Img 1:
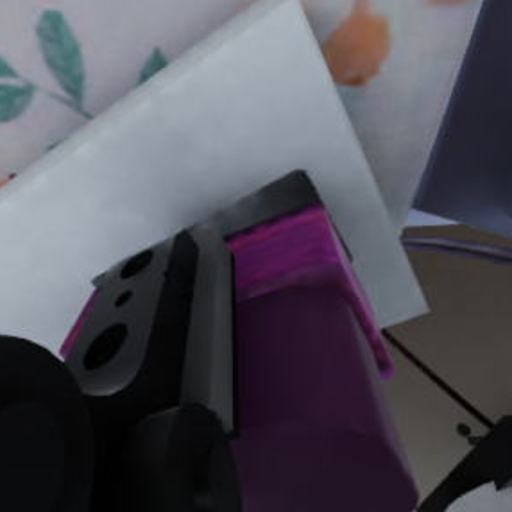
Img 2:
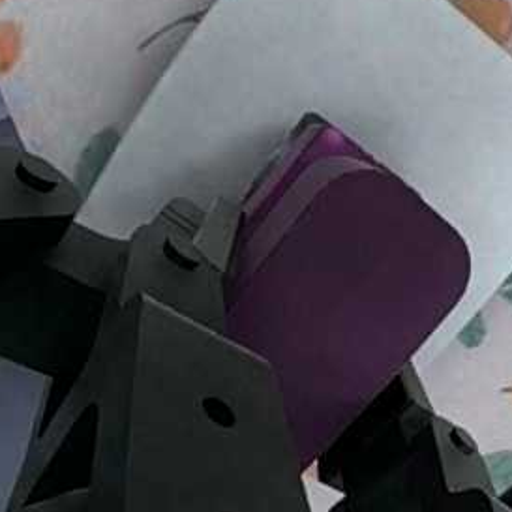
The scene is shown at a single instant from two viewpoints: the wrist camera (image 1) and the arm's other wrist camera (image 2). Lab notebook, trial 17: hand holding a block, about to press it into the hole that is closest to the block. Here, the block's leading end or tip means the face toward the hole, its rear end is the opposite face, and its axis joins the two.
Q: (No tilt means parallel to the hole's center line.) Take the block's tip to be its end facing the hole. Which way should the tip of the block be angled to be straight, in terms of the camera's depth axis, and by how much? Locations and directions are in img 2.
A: Toward the camera, 2°

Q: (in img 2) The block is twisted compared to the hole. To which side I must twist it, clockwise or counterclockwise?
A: Counterclockwise

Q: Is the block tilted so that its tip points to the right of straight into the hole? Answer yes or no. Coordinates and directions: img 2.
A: no

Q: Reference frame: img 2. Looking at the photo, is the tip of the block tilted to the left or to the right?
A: To the left.

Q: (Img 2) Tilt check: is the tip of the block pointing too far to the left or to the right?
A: left
